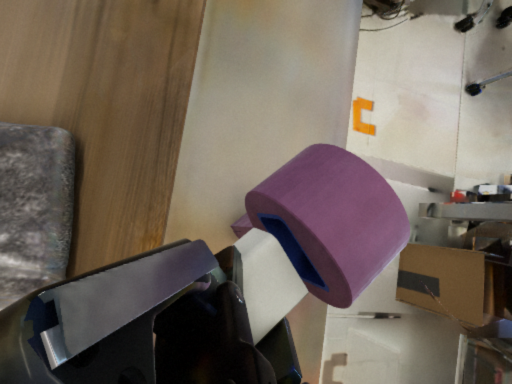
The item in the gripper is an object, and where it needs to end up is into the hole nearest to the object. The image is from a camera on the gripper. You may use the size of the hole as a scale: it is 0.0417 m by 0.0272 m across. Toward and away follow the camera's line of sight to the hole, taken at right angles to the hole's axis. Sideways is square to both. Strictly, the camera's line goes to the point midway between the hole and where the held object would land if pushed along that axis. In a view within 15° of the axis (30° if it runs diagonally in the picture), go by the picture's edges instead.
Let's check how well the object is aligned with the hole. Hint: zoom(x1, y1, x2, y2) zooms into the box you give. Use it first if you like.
zoom(220, 190, 370, 340)
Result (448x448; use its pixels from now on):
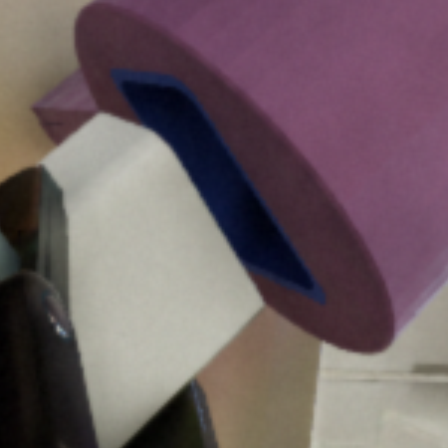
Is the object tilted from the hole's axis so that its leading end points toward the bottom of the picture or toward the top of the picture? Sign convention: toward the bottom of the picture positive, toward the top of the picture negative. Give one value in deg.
0
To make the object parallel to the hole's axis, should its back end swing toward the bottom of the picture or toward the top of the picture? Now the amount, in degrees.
0 degrees
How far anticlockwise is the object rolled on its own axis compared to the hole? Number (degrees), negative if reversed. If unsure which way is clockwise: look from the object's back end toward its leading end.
-6
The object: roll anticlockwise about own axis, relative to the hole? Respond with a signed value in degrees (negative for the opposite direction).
-6
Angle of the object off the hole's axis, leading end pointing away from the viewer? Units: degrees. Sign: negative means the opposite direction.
0
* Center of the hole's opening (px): (213, 182)
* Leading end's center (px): (183, 206)
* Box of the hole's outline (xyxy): [114, 79, 324, 296]
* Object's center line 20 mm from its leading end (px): (92, 288)
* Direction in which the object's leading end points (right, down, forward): [0.75, -0.58, 0.31]
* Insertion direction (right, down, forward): [0.75, -0.58, 0.32]
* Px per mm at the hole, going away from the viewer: 1.7
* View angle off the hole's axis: 73 degrees
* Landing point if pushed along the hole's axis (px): (212, 180)
